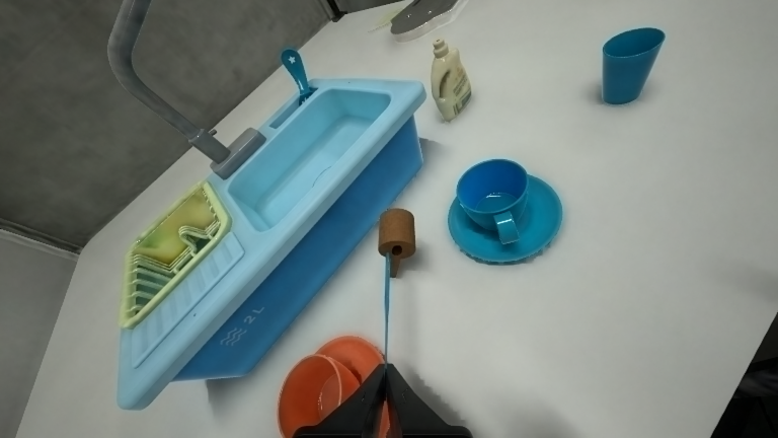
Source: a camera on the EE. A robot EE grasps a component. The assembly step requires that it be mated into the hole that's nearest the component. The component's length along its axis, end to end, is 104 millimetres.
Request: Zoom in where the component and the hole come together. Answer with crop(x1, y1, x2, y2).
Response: crop(330, 210, 440, 320)
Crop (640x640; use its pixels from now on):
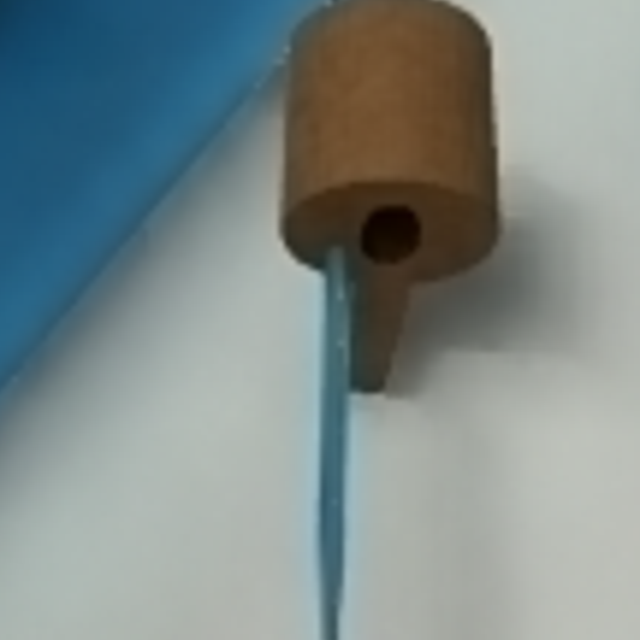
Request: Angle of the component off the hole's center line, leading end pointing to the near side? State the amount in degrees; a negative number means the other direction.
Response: 0
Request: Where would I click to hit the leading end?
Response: (337, 250)
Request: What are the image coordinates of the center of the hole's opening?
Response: (390, 235)
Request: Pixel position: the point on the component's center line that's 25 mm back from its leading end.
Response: (333, 410)
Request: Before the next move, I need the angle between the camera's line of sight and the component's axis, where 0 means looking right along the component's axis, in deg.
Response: 61°
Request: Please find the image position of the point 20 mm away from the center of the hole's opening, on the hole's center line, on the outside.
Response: (391, 361)
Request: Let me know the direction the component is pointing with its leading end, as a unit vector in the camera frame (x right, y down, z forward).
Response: [0.02, -0.81, 0.59]
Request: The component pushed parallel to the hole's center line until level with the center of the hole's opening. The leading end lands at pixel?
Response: (337, 240)
